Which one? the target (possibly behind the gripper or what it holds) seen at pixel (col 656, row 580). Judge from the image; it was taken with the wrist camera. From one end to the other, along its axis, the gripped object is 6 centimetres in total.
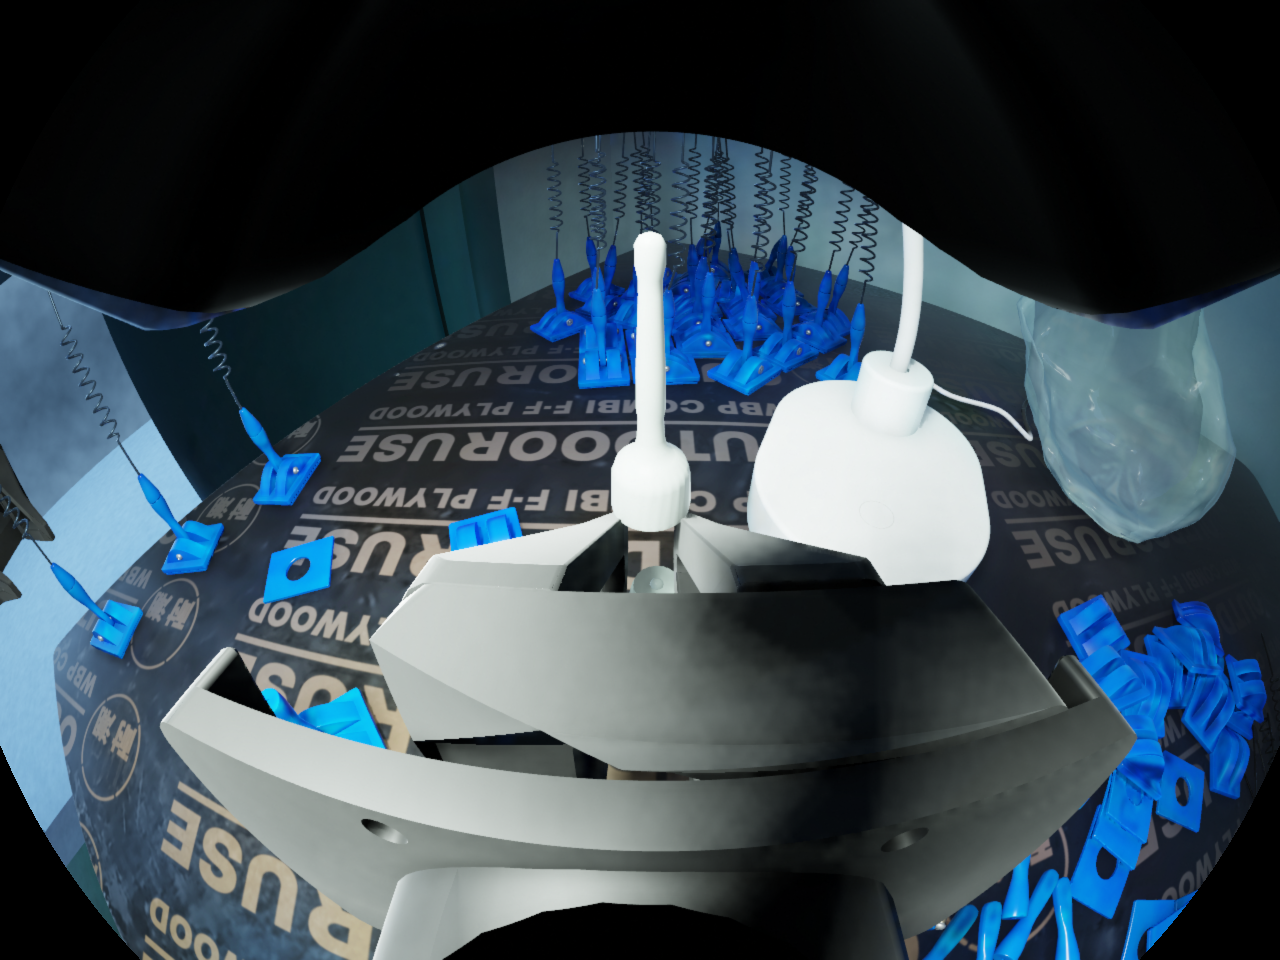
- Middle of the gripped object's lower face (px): (650, 502)
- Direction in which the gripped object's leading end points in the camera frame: [0.01, 0.74, 0.68]
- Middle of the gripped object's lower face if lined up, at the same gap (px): (658, 496)
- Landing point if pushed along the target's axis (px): (650, 586)

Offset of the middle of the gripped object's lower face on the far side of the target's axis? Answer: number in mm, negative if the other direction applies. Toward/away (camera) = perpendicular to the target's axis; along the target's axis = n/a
-2.1

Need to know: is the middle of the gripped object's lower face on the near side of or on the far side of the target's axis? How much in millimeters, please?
2.1 mm to the near side

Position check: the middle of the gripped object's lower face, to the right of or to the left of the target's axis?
Left

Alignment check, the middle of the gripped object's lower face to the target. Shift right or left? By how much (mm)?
1.7 mm right

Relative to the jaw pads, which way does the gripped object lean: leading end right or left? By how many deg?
0°
